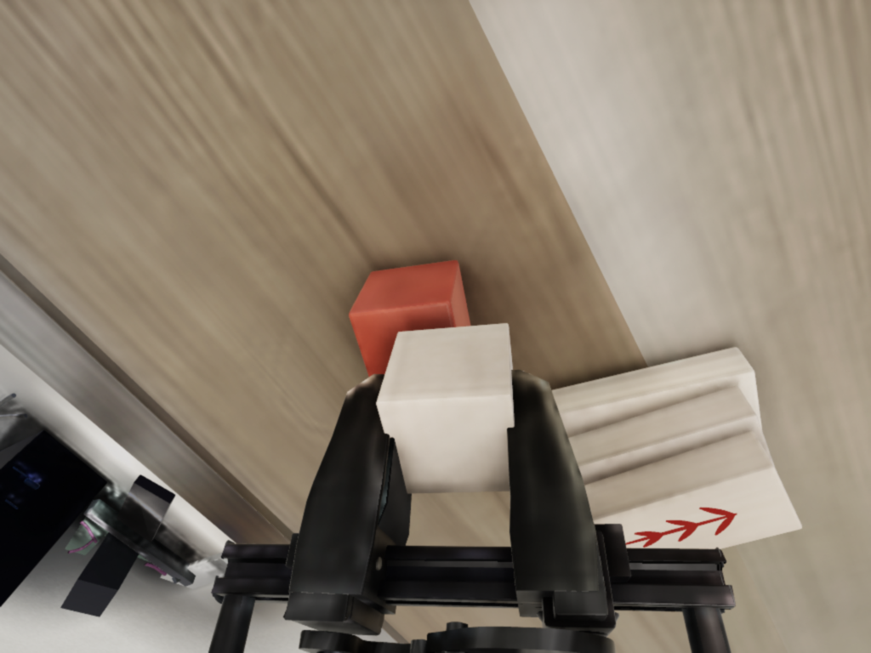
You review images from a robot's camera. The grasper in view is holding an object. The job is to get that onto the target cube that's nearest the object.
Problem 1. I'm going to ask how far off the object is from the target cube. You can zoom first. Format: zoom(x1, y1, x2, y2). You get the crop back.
zoom(280, 150, 620, 490)
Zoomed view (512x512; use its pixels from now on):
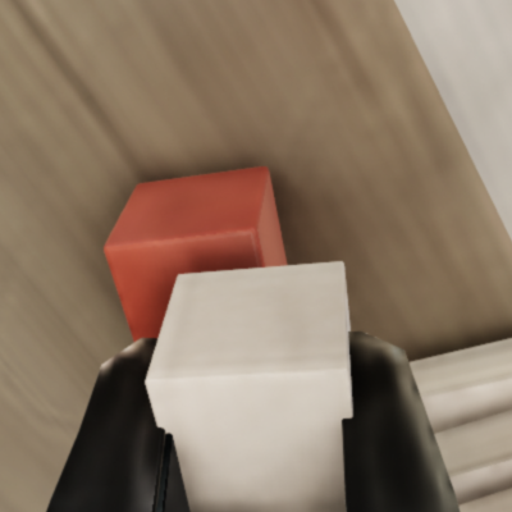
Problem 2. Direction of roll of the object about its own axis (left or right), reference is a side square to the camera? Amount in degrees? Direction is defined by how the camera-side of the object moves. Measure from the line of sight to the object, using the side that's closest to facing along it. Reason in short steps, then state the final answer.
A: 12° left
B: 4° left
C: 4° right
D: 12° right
Across its leading end, its midline runs from [192, 339] to [350, 329]
Square to the camera, that would run from [190, 325] to [350, 342]
So it's rolled about 12° left
So: A
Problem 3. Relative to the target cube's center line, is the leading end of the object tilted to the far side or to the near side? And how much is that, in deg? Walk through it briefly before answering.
Leading end at [269, 334]
20 mm back along its center line: [262, 411]
If it were straight, that would be at [259, 410]
The difference has a component of 0.4 px to the far side
At about 4.83 px/mm, that's 0.4 / 4.83 = 0.1 mm
Its tail end leans asin(0.1 / 20) = 0° that way
So: 0°
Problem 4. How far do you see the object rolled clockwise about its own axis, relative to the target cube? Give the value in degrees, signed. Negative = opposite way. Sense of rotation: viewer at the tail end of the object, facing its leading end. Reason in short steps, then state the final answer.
Across its leading end, its midline runs from [192, 339] to [350, 329]
Matched to the target cube, that would run from [192, 342] to [350, 326]
So it's rolled about 3° clockwise
So: 3
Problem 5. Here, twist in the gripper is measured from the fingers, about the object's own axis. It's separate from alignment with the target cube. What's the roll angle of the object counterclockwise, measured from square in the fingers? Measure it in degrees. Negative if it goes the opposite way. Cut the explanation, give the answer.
1
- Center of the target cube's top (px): [194, 303]
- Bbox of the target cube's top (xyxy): [99, 227, 283, 369]
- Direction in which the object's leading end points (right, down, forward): [0.10, -0.52, 0.85]
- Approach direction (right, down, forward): [0.12, -0.52, 0.85]
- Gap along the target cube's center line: 7.6 mm
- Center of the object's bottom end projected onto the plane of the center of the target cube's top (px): [273, 310]
